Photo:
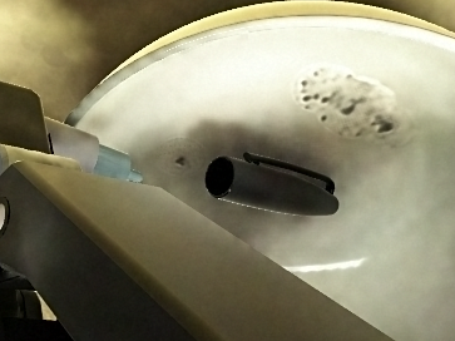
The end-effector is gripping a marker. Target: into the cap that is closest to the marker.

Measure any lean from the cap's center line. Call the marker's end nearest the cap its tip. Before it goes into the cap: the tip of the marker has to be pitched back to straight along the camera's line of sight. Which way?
Away from the lens
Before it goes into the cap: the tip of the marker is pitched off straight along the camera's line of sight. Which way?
Toward the lens
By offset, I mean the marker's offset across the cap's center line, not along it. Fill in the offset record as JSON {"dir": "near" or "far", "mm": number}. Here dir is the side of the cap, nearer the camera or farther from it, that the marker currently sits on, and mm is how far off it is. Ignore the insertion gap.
{"dir": "near", "mm": 2.4}
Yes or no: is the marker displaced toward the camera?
Yes
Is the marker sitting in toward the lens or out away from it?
in
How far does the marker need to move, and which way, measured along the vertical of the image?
5.4 mm toward the top
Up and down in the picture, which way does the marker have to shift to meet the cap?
Up
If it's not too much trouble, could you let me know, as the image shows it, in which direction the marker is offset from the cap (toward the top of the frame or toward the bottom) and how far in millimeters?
Toward the bottom of the frame, 5.4 mm
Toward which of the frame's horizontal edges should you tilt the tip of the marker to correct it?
Toward the top edge
